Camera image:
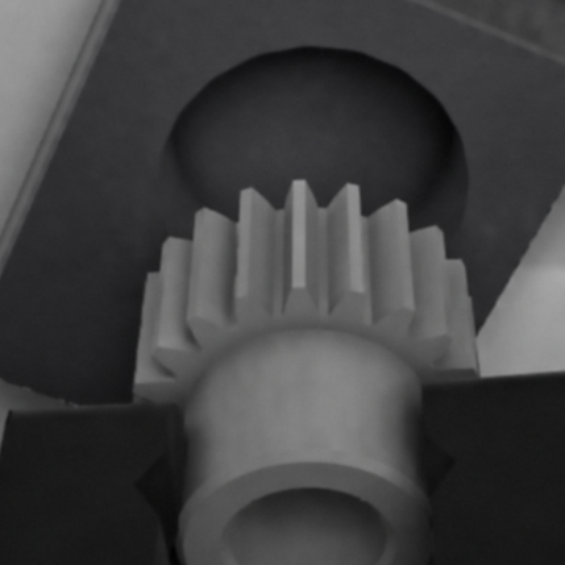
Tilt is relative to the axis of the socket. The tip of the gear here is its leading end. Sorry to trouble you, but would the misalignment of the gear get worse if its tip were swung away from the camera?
No

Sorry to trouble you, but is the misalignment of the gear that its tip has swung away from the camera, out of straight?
No
